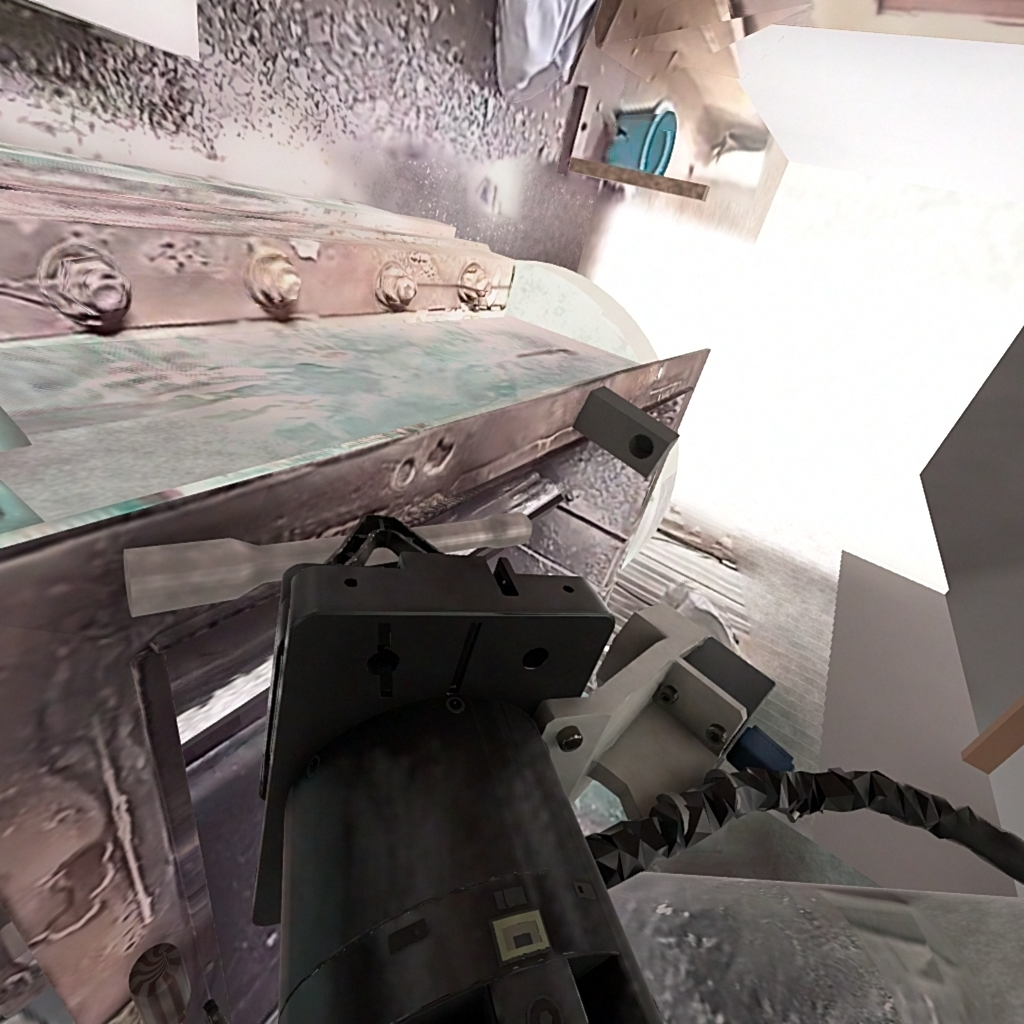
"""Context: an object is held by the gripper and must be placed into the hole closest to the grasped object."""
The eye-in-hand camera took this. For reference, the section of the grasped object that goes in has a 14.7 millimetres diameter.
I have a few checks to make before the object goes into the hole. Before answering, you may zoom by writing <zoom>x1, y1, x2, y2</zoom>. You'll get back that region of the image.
<zoom>380, 370, 660, 650</zoom>
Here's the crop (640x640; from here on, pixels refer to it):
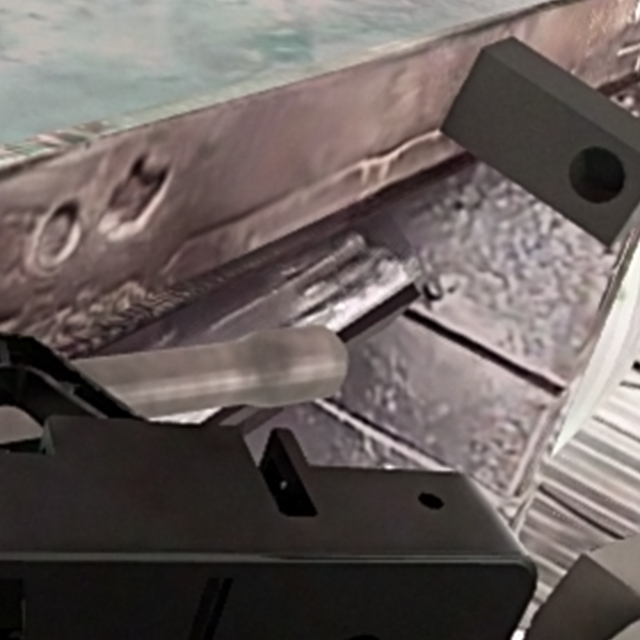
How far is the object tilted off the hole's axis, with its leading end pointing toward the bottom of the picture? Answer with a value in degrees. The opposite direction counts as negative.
10
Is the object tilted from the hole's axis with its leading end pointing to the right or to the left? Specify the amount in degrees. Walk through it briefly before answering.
Leading end at (331, 359)
30 mm back along its center line: (211, 376)
If it were straight, that would be at (246, 418)
The difference has a component of 42.1 px to the left
At about 4.63 px/mm, that's 42.1 / 4.63 = 9.1 mm
Its rear end leans asin(9.1 / 30) = 18° that way, so its leading end points to the right
Answer: 18° right
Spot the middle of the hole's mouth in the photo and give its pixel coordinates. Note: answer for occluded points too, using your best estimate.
(596, 175)
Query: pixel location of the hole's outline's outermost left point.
(568, 170)
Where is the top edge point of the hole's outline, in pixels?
(599, 146)
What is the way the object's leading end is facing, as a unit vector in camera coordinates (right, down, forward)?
[0.76, -0.08, 0.65]
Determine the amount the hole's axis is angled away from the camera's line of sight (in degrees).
24
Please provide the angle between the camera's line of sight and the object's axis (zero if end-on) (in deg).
48
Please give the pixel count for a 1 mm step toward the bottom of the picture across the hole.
3.2
